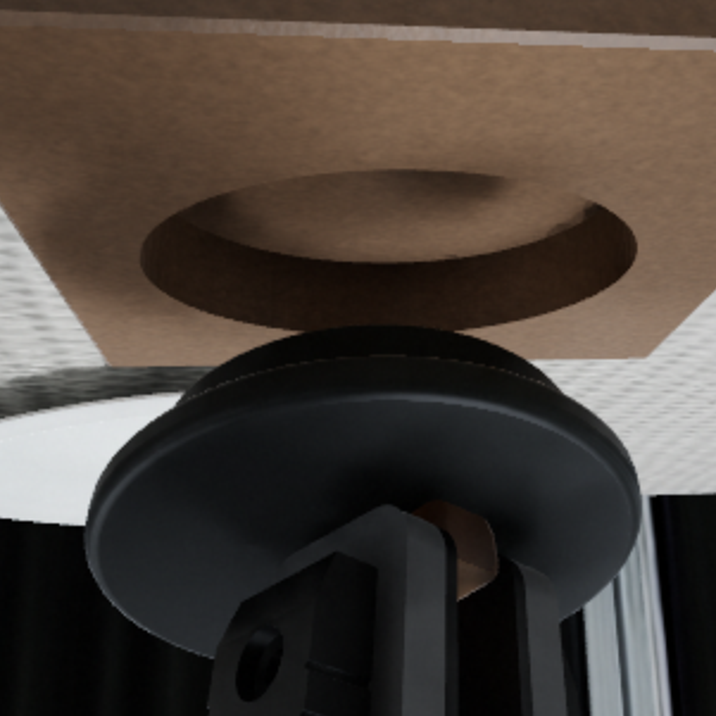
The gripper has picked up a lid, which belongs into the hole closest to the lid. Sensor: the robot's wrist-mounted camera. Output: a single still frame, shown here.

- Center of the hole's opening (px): (395, 268)
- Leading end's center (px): (373, 456)
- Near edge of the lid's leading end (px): (369, 322)
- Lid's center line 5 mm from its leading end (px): (373, 494)
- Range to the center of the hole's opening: 14.1 cm
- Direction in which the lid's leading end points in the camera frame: [-0.11, -0.67, 0.73]
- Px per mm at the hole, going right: 8.1
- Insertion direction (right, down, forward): [-0.06, -0.91, 0.40]
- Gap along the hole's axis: 23 mm
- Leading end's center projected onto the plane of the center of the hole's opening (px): (372, 268)
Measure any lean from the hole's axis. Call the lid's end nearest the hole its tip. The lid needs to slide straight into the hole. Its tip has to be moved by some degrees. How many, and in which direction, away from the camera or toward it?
23.8 degrees, toward the camera.
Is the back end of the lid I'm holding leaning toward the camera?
Yes.
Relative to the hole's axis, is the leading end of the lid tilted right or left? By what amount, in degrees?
Left, 0.5 degrees
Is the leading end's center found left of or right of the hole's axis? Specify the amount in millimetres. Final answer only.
Left, 3 mm
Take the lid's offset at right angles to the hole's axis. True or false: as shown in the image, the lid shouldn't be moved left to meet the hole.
True
